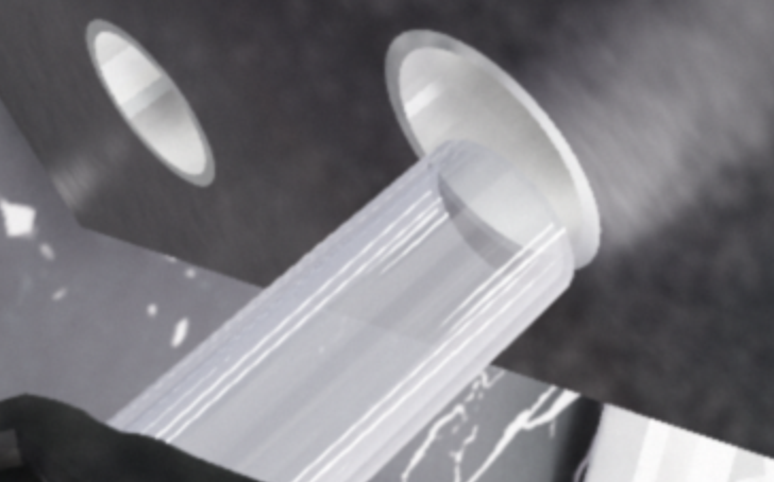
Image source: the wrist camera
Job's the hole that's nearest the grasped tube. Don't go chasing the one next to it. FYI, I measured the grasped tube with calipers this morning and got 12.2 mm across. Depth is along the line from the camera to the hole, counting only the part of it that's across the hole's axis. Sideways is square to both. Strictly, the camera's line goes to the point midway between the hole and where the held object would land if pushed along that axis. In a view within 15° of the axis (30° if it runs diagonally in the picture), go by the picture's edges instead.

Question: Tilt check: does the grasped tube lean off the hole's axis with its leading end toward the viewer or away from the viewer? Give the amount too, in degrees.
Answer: 5.7° away
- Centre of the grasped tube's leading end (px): [498, 219]
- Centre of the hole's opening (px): [487, 152]
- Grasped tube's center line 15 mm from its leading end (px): [335, 365]
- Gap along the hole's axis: 0.20 cm
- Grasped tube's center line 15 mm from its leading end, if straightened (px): [327, 370]
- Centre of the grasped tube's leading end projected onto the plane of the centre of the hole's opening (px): [519, 200]
